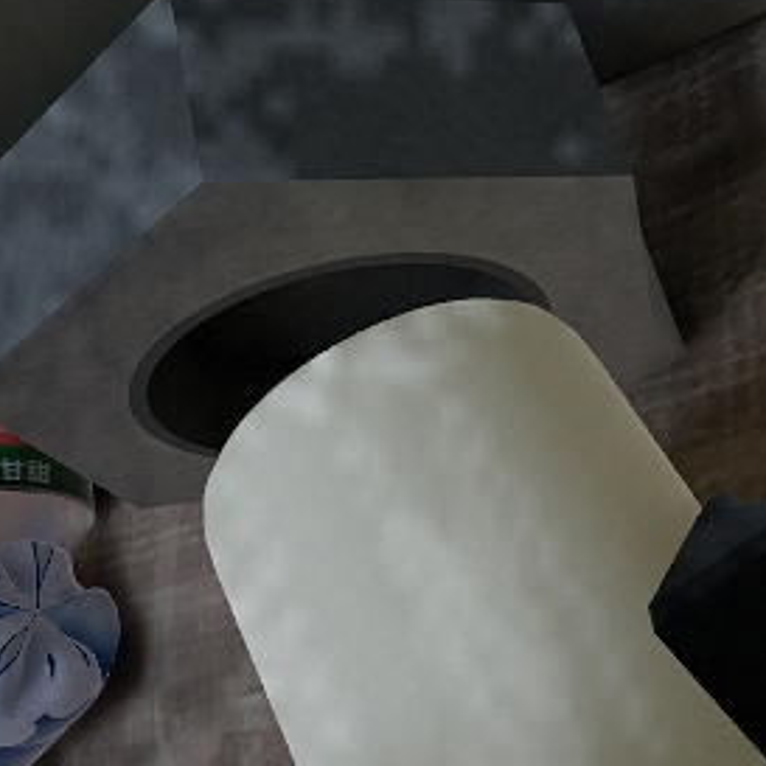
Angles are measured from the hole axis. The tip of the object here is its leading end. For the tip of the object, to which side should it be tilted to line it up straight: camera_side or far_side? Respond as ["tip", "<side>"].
["tip", "camera_side"]
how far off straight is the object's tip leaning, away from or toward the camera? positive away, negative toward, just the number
+4°
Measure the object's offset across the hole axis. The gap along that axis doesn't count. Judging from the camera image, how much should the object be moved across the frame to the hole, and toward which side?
4.9 mm toward the left
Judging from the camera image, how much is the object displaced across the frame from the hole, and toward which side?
4.9 mm toward the right
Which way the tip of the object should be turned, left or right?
It should be turned to the right.
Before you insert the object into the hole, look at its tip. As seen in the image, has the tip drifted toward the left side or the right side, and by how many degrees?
The left side, 14 degrees
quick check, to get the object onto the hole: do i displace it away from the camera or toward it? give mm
away from the camera, 23.6 mm
